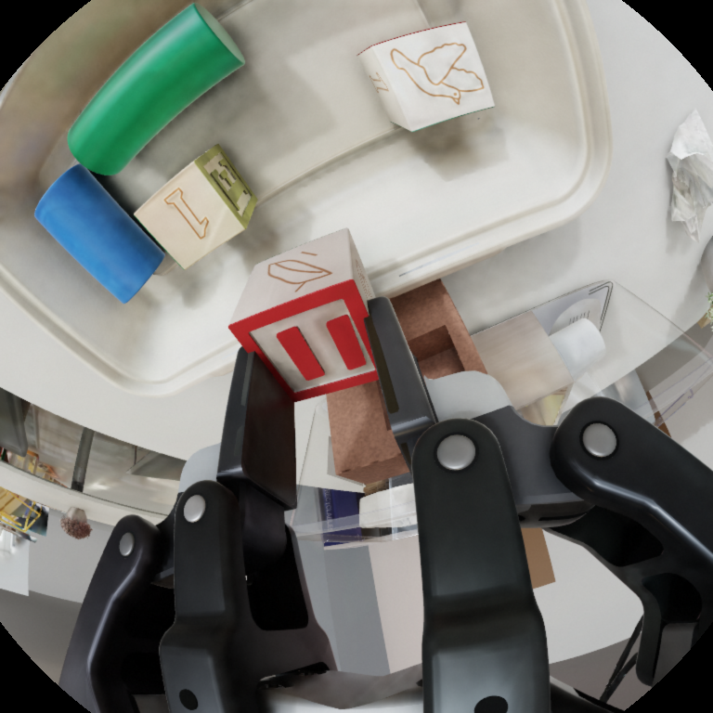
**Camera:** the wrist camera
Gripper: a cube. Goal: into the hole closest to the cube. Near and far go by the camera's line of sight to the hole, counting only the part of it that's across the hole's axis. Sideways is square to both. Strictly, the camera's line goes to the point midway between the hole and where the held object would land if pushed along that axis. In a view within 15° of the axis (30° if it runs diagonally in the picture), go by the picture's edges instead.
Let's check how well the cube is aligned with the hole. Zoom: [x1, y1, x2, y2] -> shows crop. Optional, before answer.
[190, 190, 510, 510]
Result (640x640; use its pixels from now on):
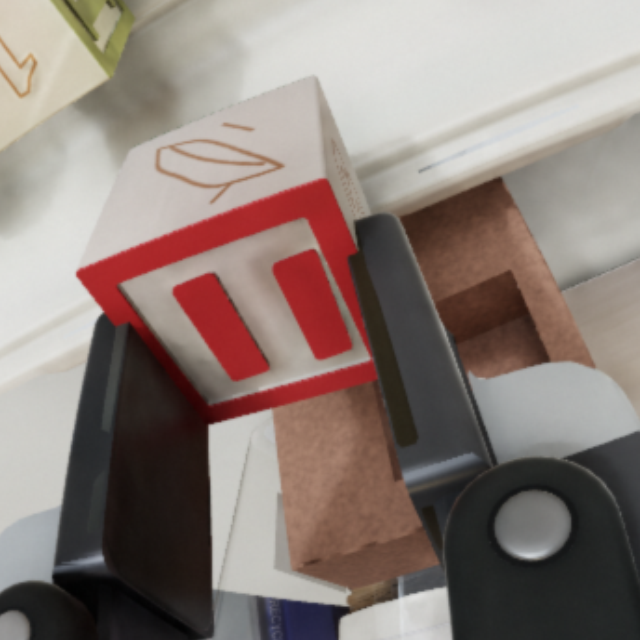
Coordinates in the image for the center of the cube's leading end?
(295, 324)
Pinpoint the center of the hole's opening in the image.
(457, 370)
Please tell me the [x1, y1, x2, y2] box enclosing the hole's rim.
[362, 269, 571, 481]
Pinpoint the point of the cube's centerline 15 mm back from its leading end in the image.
(254, 248)
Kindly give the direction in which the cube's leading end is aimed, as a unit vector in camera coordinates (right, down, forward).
[0.33, 0.67, 0.67]
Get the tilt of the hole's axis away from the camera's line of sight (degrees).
32
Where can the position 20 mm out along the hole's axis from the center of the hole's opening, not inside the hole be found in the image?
(420, 318)
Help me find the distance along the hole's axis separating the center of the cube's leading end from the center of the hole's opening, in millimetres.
37.6
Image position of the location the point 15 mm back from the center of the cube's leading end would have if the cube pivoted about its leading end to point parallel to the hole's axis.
(237, 268)
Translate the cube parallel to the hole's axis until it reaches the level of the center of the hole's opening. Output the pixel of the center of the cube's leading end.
(394, 419)
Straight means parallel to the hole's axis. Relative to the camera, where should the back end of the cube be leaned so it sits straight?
Toward the camera
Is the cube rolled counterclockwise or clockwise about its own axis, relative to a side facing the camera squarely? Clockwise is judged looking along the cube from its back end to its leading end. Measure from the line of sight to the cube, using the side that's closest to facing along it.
Clockwise
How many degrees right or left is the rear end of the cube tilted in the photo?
12° right.
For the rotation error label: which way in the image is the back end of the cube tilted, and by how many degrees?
Right, 12°
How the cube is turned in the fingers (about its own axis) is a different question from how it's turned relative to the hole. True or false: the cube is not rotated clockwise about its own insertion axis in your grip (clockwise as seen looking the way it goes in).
False
